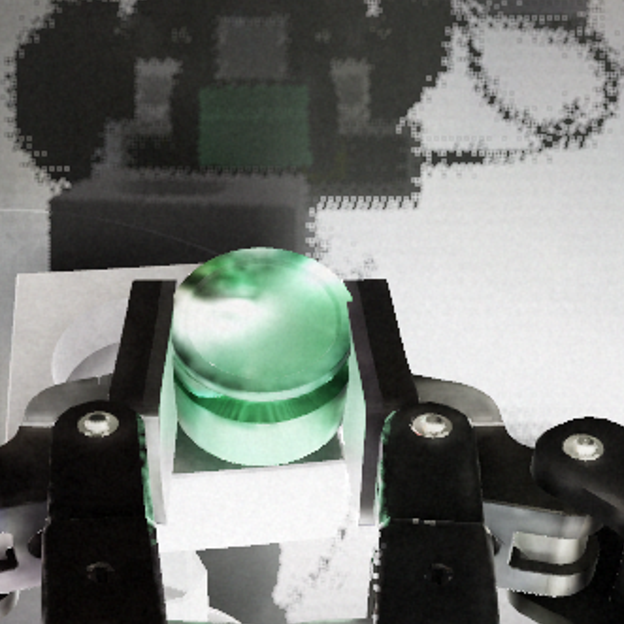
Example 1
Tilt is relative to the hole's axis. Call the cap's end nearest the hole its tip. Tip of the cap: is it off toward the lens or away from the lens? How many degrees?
Away from the lens, 3°

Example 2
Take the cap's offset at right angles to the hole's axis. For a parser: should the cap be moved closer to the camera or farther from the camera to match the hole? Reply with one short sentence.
It should be moved farther from the camera.

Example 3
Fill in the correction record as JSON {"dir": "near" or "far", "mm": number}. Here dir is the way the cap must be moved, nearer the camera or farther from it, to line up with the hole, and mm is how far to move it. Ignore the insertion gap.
{"dir": "far", "mm": 11.5}

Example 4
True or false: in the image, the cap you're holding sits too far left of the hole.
False

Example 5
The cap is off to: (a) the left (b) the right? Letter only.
b

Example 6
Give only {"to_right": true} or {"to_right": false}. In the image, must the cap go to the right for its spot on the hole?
{"to_right": false}
